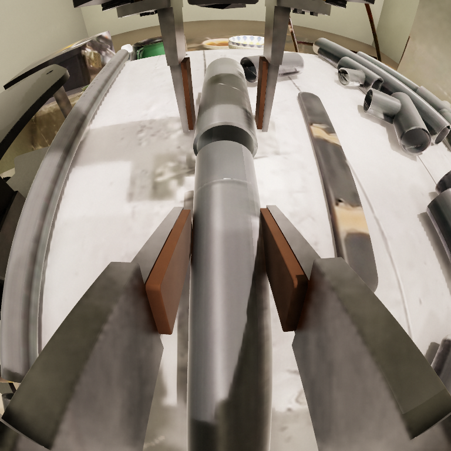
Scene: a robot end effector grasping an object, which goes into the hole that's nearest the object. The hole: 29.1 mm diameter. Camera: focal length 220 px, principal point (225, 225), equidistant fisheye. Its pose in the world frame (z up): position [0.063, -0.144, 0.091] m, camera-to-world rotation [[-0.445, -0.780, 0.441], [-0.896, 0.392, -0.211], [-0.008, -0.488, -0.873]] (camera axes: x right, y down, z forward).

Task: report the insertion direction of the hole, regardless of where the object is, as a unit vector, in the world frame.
[0.90, -0.44, 0.02]
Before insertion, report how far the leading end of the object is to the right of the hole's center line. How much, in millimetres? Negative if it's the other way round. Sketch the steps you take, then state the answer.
Leading end at (224, 162), hole at (225, 147)
Gap along the axis ≈ 12.4 mm
Pushed straight in, it lands at (224, 144)
Its miss has a component of 0.9 px left
Scale that way ≈ 1.98 px/mm
Offset = 0.9 / 1.98 = 0.5 mm
So: -0.5
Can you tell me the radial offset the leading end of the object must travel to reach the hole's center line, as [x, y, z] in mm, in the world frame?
[-0.2, -0.4, -1.7]
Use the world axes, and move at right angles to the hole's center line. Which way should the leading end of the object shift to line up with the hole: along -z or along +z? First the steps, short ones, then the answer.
Move right ≈ 0.5 mm, along [-0.44, -0.90, -0.01]
Move to the far side ≈ 1.7 mm, along [0.02, 0.00, -1.00]
z: 0.5 × -0.01 + 1.7 × -1.0 = -1.7 mm
So: -z
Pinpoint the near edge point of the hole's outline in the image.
(225, 124)
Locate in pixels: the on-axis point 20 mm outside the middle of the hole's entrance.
(225, 176)
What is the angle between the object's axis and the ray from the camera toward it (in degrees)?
45
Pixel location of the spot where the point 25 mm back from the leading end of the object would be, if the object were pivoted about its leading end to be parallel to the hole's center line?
(224, 206)
